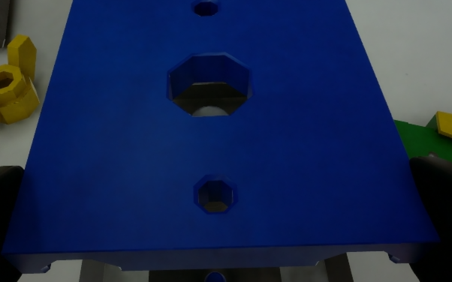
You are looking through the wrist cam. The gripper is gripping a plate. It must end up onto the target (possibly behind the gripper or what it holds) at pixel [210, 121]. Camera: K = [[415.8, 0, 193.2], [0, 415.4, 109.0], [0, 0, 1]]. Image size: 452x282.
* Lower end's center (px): (210, 111)
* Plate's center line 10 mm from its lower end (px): (210, 88)
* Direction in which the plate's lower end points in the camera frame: [0.04, 0.63, 0.77]
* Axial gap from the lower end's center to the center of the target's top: 2 mm
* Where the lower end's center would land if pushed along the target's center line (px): (210, 116)

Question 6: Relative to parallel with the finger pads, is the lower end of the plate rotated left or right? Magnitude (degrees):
Left, 0.6°

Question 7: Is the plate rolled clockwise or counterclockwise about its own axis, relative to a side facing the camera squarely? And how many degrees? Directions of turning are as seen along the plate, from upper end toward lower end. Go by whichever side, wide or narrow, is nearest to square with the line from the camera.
Counterclockwise, 1.2°

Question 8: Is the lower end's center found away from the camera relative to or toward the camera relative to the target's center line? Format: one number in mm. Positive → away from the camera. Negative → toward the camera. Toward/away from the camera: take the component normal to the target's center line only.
+2

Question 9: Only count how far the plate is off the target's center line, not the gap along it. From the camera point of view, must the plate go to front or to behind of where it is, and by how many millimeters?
To front, 2 mm
